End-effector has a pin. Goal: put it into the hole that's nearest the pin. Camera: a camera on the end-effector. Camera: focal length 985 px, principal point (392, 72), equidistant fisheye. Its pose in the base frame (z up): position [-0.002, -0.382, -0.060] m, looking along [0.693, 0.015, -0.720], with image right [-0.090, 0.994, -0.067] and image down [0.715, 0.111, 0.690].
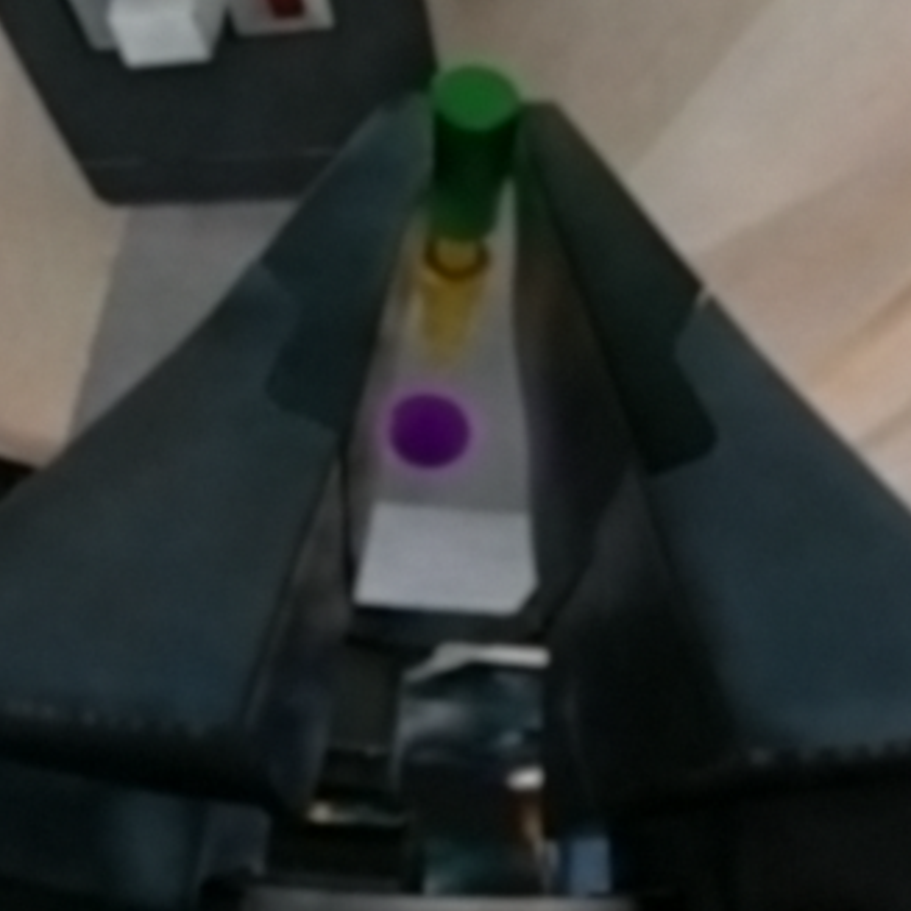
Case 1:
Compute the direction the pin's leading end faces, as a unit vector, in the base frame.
[1.00, 0.06, 0.01]
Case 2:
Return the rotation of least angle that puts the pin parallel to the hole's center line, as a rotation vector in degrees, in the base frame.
[0, 1, -4]
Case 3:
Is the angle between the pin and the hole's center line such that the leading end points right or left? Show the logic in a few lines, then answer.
Leading end at (440, 367)
50 mm back along its center line: (471, 132)
If it were straight, that would be at (500, 139)
The difference has a component of 29.6 px left
At about 9.35 px/mm, that's 29.6 / 9.35 = 3.2 mm
Its tail end leans asin(3.2 / 50) = 4° that way, so its leading end points right
So: right
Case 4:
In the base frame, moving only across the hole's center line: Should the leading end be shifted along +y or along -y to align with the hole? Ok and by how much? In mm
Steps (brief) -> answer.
Move right ≈ 0.9 mm, along [0.00, 0.98, 0.20]
Move to the far side ≈ -1.8 mm, along [0.00, 0.20, -0.98]
y: 0.9 × 0.98 + -1.8 × 0.2 = 0.5 mm
So: +y, 0.5 mm
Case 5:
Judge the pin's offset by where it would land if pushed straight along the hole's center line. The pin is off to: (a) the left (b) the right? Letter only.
a
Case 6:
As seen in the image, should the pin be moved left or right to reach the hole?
Right
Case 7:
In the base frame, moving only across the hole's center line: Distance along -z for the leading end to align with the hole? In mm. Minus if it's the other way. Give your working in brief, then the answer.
Move right ≈ 0.9 mm, along [0.00, 0.98, 0.20]
Move to the far side ≈ -1.8 mm, along [0.00, 0.20, -0.98]
z: 0.9 × 0.2 + -1.8 × -0.98 = 1.9 mm
So: -1.9
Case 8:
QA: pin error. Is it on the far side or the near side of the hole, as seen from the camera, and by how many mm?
Far side, 1.8 mm
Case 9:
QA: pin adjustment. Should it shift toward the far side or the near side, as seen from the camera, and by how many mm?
Near side, 1.8 mm
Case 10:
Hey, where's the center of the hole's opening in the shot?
(428, 430)
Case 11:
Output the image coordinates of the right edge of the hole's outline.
(466, 440)
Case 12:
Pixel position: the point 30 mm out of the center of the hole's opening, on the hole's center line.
(455, 337)
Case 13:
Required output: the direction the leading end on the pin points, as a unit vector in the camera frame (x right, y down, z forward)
[-0.03, 0.73, 0.68]
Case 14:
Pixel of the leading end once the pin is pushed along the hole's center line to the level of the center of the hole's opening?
(425, 419)
